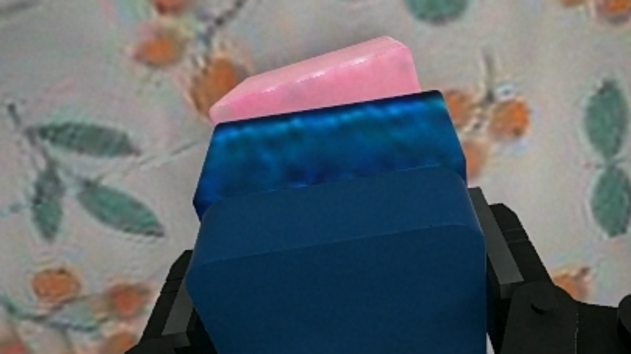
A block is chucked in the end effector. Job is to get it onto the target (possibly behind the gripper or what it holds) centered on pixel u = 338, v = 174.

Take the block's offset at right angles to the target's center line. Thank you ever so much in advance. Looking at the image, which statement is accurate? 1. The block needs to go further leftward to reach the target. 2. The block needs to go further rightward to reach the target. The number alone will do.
1

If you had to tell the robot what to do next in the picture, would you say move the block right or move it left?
I'd say move it left.

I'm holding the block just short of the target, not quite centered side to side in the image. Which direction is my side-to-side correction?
Leftward.

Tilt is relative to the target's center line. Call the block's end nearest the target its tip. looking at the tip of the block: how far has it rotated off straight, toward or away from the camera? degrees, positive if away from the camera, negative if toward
-21°

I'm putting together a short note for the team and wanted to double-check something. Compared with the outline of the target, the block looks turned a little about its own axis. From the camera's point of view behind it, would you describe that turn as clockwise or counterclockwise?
Clockwise

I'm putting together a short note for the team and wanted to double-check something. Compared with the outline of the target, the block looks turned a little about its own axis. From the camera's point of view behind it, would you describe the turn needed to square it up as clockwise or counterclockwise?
Counterclockwise

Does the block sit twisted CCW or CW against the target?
It sits twisted 8° CW.

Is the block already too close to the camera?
Yes
